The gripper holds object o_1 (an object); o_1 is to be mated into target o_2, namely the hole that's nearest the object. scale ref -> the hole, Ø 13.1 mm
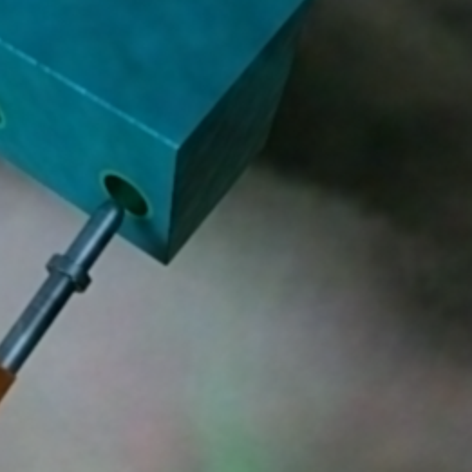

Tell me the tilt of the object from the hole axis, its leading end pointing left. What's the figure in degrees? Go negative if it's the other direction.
5
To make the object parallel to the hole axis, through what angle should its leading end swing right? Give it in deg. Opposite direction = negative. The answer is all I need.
5
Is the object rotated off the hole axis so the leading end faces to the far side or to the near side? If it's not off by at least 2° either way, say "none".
none
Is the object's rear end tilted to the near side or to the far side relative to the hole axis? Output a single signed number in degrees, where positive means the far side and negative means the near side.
0
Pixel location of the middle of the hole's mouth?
[125, 195]
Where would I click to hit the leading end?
[116, 205]
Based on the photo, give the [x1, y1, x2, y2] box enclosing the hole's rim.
[103, 174, 147, 215]
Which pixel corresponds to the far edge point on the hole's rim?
[118, 204]
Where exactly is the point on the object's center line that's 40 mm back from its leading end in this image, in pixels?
[19, 342]
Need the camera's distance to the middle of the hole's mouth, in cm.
14.5 cm
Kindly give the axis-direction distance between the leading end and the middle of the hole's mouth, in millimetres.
3.4 mm
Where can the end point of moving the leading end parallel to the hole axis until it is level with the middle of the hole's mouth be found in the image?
[125, 195]
